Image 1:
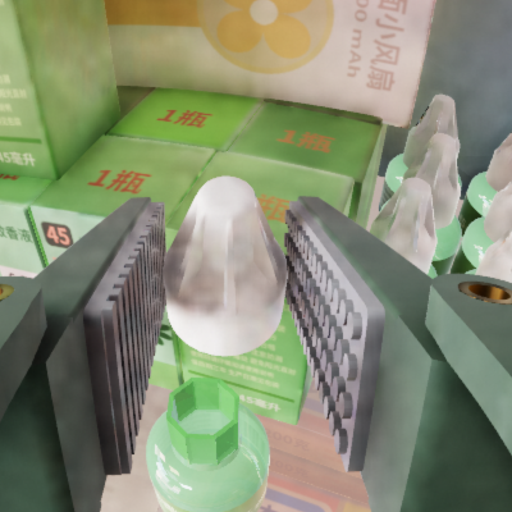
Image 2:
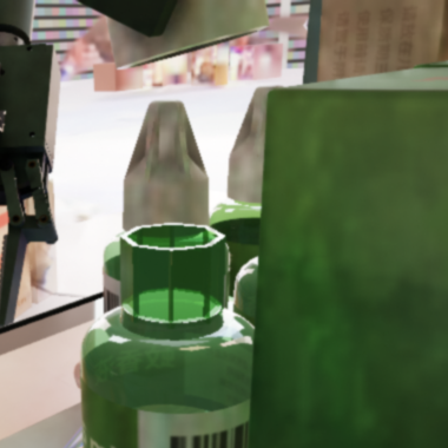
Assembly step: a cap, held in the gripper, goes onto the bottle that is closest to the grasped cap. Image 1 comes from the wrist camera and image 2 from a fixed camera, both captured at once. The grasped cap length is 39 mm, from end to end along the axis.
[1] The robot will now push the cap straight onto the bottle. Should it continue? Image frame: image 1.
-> Not yet. Swing the cap's top 13 degrees to the far side, pivoting on its bottom. Shift the cap 7.2 mm left and 5.2 mm to the near side. Then push it straight on.
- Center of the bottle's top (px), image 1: (203, 407)
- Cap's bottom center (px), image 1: (224, 304)
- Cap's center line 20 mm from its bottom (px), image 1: (225, 255)
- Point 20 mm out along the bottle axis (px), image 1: (198, 365)
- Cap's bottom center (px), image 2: (191, 50)
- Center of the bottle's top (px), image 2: (172, 235)
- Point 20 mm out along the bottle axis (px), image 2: (173, 138)
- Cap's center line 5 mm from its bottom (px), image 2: (185, 21)
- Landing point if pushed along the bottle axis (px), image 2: (187, 247)
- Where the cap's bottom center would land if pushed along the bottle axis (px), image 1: (227, 390)
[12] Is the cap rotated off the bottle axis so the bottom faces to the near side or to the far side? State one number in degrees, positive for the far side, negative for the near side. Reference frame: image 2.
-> -3
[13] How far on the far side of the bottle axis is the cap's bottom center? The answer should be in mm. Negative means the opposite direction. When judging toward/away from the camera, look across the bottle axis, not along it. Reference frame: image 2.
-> -8.3
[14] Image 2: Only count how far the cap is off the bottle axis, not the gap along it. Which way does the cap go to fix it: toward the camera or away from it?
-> Away from the camera, 8.3 mm.
